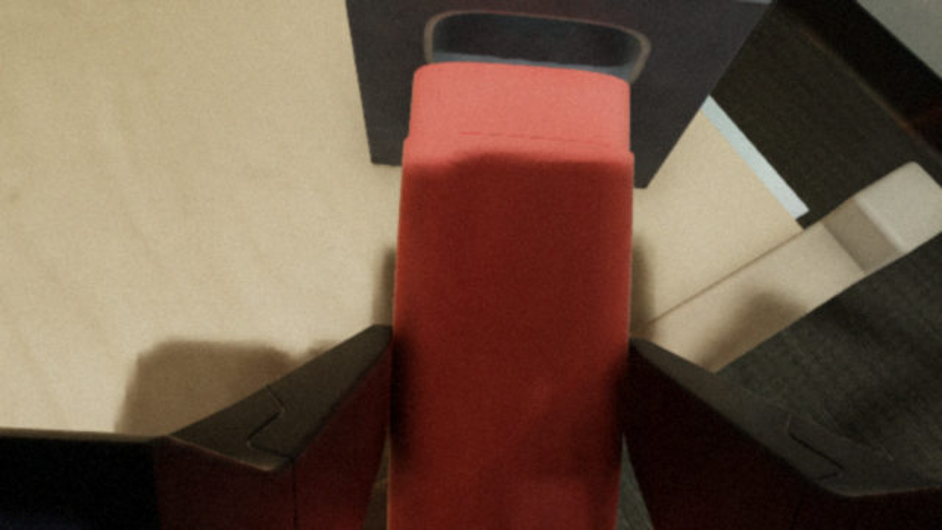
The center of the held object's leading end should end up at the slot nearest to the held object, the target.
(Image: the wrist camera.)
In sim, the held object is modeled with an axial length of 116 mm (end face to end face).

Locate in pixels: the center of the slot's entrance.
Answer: [534, 54]
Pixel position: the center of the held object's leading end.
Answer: [520, 87]
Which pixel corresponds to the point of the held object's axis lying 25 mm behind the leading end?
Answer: [514, 214]
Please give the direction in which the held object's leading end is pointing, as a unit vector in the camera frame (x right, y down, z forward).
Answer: [0.06, -0.98, 0.17]
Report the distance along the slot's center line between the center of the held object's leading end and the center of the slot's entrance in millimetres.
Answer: 14 mm
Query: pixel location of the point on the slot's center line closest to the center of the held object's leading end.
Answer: [532, 107]
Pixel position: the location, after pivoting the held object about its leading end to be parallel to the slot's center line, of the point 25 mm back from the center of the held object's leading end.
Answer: [514, 203]
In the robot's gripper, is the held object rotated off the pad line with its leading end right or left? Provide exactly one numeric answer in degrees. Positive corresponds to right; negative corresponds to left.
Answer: 0.4
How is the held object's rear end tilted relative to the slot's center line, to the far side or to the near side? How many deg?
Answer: 12.5 deg to the far side
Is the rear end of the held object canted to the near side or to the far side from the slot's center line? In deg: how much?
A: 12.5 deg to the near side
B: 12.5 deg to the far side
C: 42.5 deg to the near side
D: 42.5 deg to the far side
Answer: B
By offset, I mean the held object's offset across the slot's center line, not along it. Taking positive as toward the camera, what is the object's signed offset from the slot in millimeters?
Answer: +6 mm
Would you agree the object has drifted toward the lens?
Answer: Yes
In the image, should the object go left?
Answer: No
